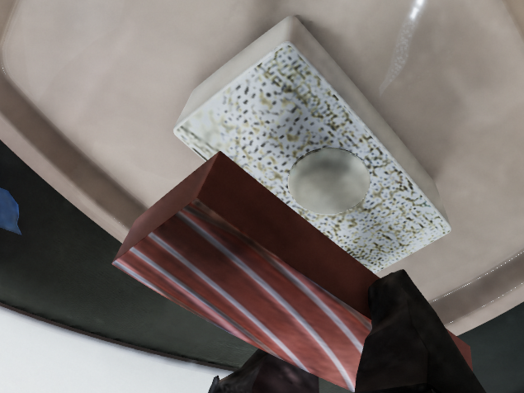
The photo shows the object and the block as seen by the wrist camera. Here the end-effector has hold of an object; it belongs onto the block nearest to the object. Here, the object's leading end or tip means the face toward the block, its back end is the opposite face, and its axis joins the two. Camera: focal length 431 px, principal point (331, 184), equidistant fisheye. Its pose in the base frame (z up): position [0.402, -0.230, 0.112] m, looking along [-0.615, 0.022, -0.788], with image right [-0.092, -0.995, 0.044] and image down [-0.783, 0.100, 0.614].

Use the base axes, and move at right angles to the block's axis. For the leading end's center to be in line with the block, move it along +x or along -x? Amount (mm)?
+x, 2 mm
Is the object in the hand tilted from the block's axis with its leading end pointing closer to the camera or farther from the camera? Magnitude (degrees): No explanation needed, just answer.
Closer, 5 deg
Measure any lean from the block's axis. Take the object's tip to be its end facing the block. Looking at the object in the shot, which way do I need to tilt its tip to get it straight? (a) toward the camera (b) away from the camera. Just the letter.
b
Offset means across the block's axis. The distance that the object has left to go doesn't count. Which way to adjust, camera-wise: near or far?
Near.
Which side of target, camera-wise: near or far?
Far.
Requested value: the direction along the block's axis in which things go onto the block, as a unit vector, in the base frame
[0.00, 0.00, -1.00]
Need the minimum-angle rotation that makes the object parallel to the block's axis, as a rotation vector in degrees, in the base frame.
[5, 4, 0]
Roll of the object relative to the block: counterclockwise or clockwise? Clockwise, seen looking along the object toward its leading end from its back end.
Counterclockwise
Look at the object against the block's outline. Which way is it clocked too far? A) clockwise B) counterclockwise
B
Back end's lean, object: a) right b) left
b
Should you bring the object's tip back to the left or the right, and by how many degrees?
The left, 5°
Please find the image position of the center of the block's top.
(326, 189)
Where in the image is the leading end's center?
(331, 299)
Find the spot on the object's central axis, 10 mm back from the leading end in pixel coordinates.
(329, 344)
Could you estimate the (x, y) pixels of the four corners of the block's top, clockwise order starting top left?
(170, 134), (288, 35), (454, 233), (351, 287)
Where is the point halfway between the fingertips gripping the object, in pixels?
(336, 310)
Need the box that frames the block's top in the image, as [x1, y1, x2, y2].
[170, 35, 454, 287]
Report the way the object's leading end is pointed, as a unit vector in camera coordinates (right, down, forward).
[0.04, -0.68, 0.73]
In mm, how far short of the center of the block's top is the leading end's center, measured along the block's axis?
32 mm
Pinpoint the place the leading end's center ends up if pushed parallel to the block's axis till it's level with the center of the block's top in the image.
(325, 196)
